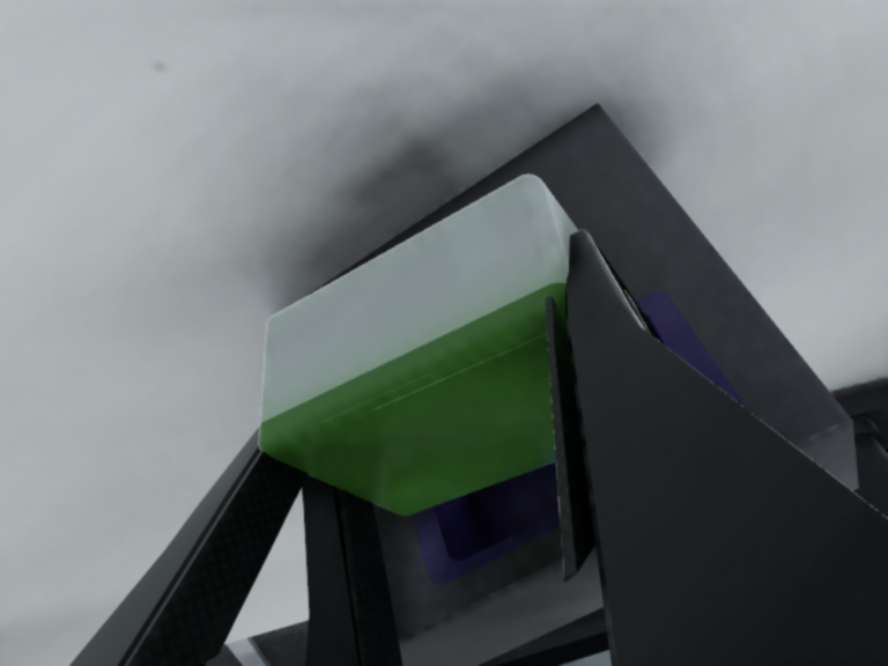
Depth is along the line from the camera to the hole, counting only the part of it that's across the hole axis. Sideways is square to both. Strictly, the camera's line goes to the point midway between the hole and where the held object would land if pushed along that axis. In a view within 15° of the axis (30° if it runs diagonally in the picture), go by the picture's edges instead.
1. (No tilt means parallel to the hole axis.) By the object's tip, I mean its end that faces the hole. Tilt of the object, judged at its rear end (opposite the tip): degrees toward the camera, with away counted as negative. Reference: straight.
-4°
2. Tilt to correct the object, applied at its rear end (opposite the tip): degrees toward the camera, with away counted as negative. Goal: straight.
4°
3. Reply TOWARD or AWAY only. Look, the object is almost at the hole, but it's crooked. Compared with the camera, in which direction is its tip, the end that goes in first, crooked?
TOWARD
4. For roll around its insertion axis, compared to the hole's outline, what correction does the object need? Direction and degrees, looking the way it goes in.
Counterclockwise 10°
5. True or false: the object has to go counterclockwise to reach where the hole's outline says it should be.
True.
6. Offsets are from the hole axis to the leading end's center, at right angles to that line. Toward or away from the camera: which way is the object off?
Away from the camera
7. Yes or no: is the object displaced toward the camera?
No
